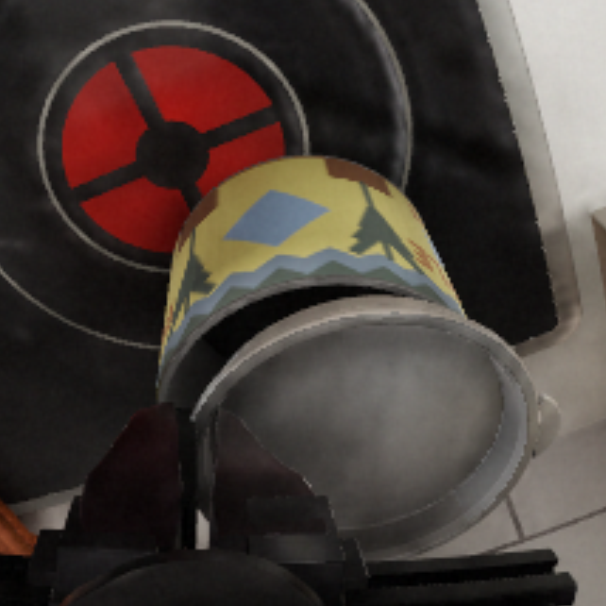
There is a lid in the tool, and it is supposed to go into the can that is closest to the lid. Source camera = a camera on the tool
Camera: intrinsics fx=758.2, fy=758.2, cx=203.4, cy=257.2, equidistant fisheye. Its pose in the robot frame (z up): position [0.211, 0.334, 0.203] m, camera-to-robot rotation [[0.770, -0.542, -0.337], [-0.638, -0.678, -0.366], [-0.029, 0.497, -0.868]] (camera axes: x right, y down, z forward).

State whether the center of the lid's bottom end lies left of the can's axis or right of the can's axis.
right
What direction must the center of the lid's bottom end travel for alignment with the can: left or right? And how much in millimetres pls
6.1 mm left
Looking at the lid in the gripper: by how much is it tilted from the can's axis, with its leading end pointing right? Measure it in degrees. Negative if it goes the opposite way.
-0.9
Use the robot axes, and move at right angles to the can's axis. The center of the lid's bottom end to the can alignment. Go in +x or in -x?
-x
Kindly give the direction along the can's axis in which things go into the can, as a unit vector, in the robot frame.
[0.00, 0.00, -1.00]
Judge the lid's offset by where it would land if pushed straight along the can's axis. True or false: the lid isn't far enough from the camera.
False
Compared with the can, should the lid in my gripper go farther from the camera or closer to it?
It should go closer to the camera.
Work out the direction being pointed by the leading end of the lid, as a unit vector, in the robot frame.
[-0.01, 0.01, -1.00]
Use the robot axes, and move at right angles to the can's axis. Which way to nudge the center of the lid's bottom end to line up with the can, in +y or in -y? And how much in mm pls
4.8 mm +y
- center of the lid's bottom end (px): (358, 425)
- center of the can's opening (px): (324, 420)
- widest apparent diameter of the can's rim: 314 px
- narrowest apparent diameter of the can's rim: 232 px
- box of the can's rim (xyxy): [165, 285, 477, 522]
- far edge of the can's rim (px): (342, 520)
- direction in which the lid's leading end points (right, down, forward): [0.01, -0.50, 0.87]
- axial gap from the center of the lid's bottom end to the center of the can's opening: 0.6 mm
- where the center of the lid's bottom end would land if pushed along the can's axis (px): (358, 423)
